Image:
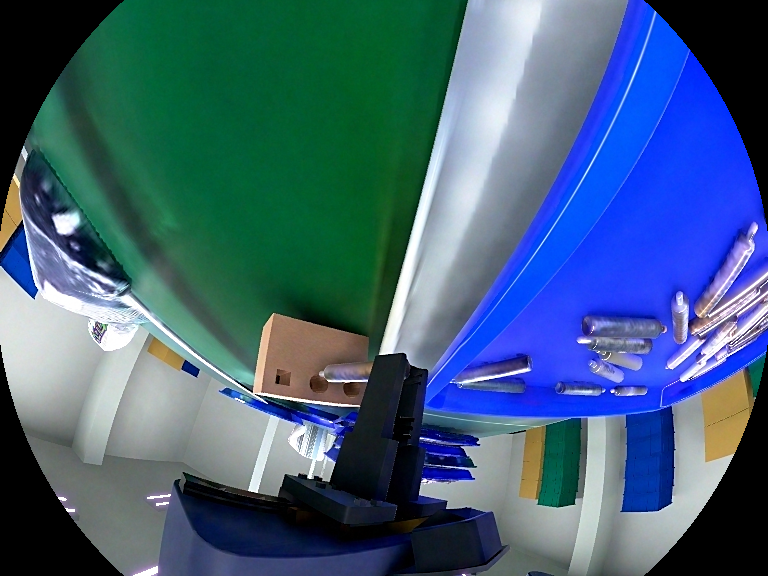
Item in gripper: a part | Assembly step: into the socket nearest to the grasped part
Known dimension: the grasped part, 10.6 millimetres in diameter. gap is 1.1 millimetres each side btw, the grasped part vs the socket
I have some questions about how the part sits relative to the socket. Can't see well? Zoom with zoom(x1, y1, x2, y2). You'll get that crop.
zoom(290, 330, 390, 430)
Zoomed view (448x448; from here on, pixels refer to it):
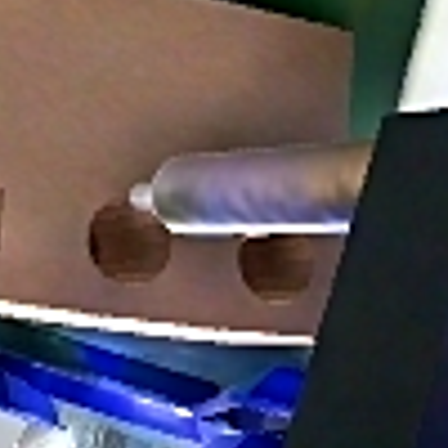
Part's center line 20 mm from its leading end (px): (229, 192)
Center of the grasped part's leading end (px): (137, 196)
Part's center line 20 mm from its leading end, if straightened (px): (194, 181)
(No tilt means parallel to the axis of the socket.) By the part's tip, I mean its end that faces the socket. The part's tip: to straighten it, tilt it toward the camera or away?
Away, by 14°.
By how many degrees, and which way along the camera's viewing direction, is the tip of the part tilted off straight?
14° toward the camera
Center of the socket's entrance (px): (130, 240)
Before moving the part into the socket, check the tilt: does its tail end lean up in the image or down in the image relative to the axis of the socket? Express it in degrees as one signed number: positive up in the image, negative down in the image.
-7
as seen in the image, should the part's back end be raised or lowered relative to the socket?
it should be raised.
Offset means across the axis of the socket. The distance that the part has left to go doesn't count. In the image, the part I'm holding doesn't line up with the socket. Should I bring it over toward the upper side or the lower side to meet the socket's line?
lower
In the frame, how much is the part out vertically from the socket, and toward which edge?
6.0 mm, toward the top edge
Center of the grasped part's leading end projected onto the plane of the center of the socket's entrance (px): (136, 197)
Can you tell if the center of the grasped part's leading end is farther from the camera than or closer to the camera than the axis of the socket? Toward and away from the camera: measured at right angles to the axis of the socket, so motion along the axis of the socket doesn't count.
Farther
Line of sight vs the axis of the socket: 21 degrees
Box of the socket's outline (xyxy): [87, 196, 171, 285]
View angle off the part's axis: 37 degrees
